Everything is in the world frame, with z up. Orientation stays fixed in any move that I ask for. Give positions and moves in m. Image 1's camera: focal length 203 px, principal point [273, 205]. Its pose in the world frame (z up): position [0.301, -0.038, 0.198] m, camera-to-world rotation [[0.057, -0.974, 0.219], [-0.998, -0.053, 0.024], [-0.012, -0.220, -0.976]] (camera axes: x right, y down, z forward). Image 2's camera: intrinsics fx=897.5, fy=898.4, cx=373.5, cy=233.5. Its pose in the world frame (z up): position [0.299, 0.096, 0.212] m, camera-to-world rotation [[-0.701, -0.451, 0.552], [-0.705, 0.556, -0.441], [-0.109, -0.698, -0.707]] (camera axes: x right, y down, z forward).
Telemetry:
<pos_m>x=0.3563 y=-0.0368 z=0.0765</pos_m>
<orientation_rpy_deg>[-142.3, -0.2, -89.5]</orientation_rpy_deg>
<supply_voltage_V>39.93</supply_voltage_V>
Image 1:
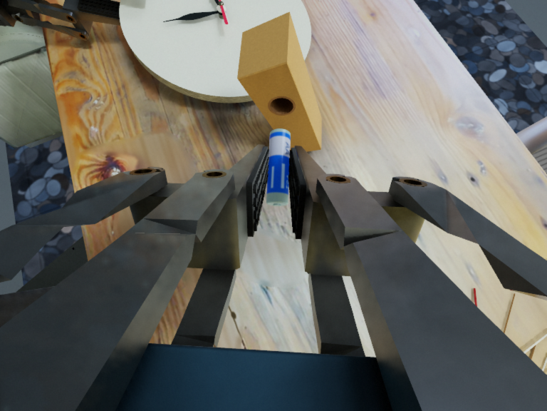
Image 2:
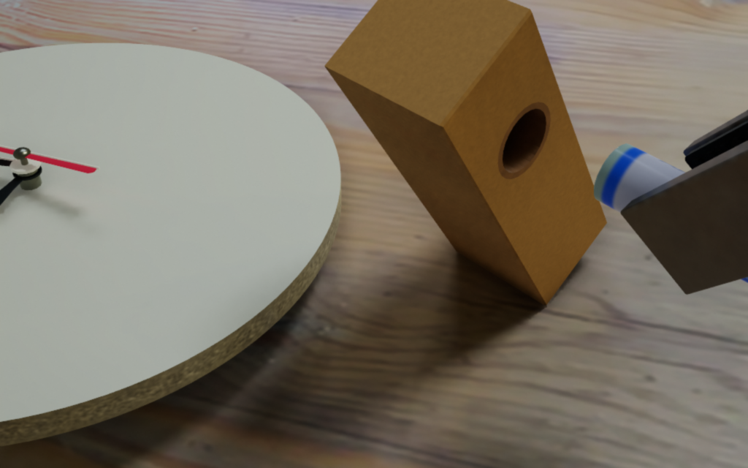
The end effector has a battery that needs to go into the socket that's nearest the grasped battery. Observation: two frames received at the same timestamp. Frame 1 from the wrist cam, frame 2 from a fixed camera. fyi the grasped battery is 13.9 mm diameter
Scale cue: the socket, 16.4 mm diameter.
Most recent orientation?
[-142.3, -0.2, -89.5]

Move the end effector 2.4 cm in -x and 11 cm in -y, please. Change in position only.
x=-0.0240 y=-0.1100 z=0.0000

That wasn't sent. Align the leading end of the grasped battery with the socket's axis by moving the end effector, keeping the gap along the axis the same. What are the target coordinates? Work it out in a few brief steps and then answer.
Now at x=0.3563 y=-0.0368 z=0.0765
Move by x=0.0000 y=0.0001 z=-0.0035
x: 0.3563 + 0.0000 = 0.3563
y: -0.0368 + 0.0001 = -0.0367
z: 0.0765 - 0.0035 = 0.0730
Final answer: x=0.3563 y=-0.0367 z=0.0730
